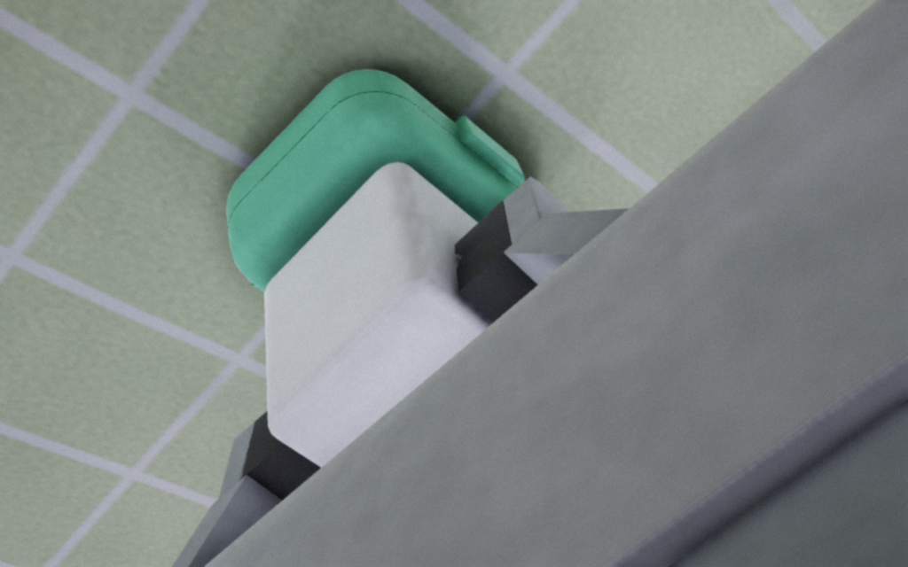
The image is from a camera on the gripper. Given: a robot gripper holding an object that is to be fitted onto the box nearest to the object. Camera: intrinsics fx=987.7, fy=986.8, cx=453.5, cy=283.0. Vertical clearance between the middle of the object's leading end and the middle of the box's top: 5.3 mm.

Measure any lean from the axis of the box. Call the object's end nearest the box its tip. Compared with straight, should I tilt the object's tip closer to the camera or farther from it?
Closer to the camera.
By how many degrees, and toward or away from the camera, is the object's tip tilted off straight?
7 degrees, away from the camera.
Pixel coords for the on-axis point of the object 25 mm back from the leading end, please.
[413, 376]
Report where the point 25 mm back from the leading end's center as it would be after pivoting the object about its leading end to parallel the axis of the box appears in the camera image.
[424, 390]
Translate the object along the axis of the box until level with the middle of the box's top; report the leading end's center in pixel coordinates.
[392, 262]
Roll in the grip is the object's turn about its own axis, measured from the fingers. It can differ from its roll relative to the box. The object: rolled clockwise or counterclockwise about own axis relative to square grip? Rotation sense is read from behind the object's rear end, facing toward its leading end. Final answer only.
Counterclockwise
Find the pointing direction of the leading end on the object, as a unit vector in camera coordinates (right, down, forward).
[-0.13, -0.53, 0.84]
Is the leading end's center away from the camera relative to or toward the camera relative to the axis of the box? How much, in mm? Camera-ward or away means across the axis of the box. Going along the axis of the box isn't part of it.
Toward, 3 mm
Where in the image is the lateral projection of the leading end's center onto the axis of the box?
[414, 291]
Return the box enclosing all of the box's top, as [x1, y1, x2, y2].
[230, 121, 572, 390]
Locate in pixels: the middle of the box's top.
[409, 271]
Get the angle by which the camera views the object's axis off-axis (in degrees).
32°
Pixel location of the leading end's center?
[397, 282]
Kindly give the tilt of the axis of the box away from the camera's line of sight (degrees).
39°
